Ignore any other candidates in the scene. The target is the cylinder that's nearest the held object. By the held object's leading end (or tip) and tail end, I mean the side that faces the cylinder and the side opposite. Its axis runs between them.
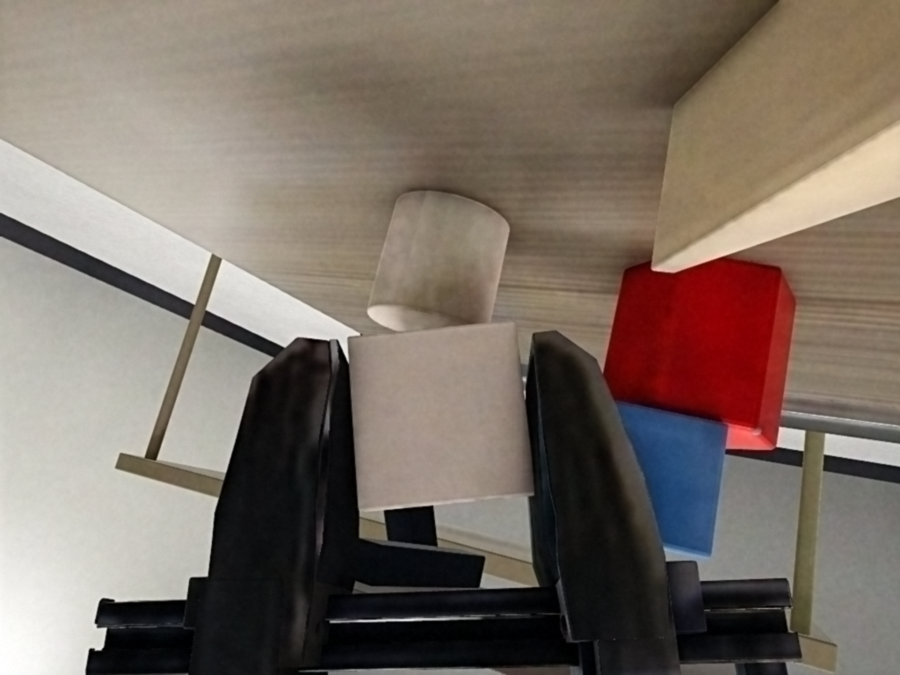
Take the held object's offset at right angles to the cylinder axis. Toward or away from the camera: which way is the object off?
Toward the camera
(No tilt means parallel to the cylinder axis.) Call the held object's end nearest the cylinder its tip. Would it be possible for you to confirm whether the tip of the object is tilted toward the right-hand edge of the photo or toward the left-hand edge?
It is tilted toward the left-hand edge.
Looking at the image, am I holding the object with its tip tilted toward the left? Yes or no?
Yes
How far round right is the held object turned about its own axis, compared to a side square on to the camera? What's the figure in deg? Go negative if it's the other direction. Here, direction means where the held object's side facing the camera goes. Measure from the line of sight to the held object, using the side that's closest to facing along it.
-1
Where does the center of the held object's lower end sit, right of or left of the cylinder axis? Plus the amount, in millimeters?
4.8 mm right
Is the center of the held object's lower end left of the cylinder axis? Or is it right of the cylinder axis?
Right
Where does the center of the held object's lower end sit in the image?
[439, 362]
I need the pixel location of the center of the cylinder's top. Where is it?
[426, 327]
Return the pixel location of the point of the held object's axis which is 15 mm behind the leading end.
[445, 432]
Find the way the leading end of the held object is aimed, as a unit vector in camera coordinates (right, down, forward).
[-0.09, -0.97, 0.22]
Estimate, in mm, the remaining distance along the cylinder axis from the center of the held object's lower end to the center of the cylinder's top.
11.6 mm
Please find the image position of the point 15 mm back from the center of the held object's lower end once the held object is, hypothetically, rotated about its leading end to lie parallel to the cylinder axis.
[422, 431]
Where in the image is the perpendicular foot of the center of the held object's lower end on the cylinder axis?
[415, 372]
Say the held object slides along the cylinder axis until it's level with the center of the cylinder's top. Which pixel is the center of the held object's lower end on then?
[451, 310]
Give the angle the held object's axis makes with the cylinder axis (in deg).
18
